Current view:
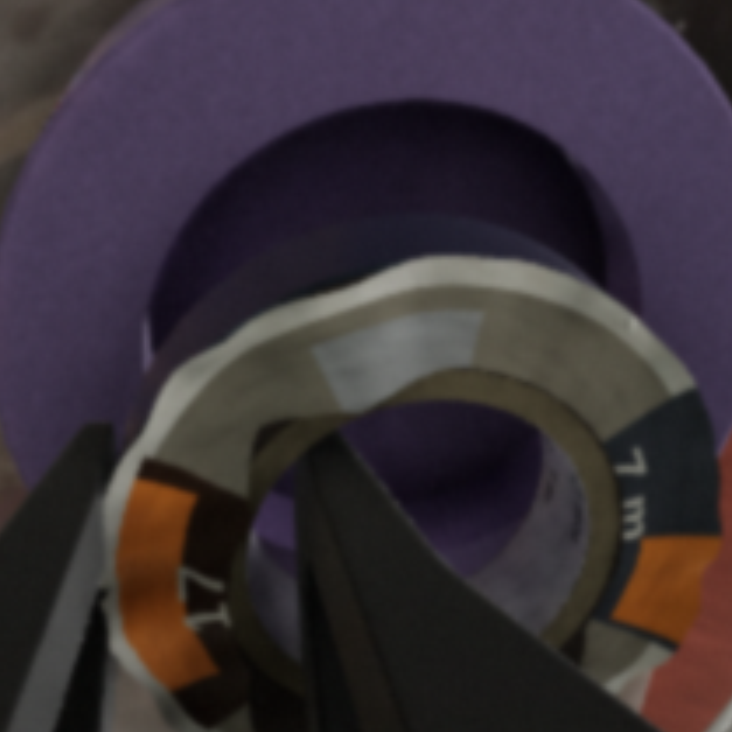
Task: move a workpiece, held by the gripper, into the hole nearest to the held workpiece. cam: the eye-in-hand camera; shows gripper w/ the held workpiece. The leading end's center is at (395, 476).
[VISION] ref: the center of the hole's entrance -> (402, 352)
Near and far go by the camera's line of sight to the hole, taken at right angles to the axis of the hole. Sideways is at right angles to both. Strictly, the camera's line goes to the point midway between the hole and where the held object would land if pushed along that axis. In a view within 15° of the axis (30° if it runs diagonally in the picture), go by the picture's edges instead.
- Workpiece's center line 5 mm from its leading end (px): (402, 497)

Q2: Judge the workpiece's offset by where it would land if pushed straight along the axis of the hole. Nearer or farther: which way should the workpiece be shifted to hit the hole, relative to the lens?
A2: Nearer

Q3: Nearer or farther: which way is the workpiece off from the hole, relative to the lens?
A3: Farther
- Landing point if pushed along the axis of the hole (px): (374, 411)
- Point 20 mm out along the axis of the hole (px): (435, 432)

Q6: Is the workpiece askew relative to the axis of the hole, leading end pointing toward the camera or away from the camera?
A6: Away

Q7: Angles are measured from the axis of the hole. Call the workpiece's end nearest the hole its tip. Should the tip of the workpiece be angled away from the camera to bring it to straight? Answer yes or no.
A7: no
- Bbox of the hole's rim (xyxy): [143, 99, 641, 562]
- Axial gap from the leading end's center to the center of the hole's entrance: 15.6 mm

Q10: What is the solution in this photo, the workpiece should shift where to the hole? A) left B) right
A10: B

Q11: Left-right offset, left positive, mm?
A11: 5.7 mm
